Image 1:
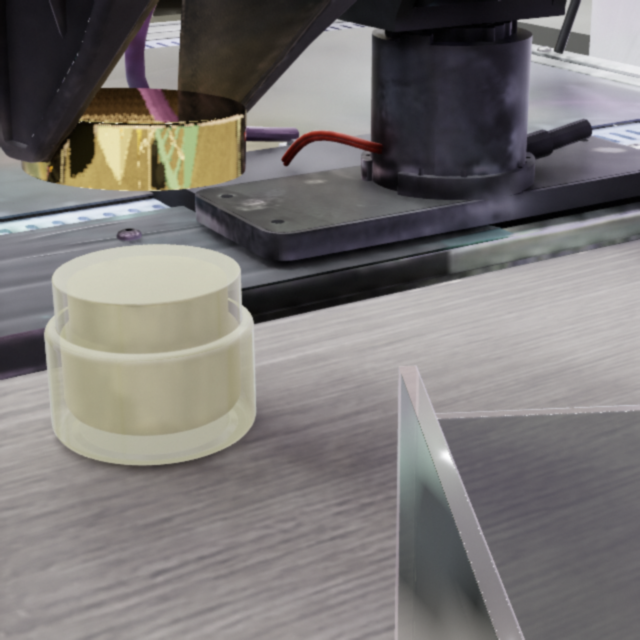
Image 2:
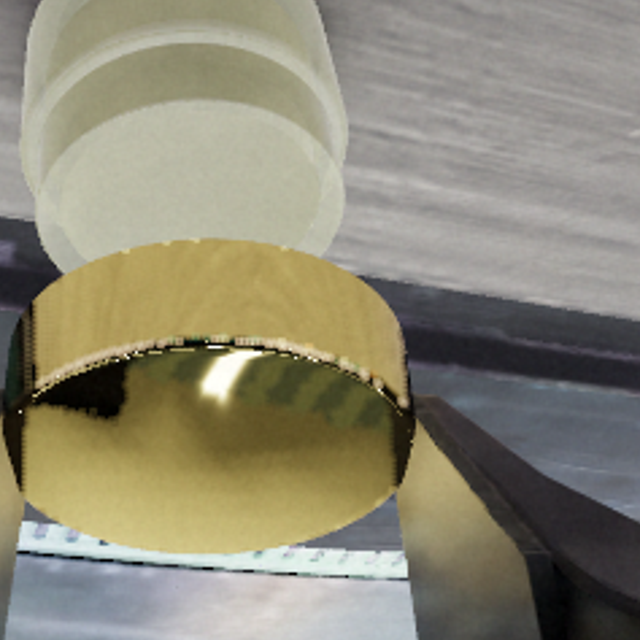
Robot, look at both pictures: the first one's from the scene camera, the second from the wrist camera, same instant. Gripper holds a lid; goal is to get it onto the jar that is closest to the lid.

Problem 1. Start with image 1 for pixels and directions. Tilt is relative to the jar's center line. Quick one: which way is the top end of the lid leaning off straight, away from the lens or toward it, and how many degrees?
Away from the lens, 2°
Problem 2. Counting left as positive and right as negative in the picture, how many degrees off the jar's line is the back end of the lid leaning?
-3°
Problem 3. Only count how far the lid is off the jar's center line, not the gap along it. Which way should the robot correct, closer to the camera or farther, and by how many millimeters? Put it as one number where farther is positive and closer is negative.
-1.3 mm
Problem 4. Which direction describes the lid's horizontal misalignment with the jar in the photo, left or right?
Left
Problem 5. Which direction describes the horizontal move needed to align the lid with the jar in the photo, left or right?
Right
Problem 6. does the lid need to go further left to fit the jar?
no
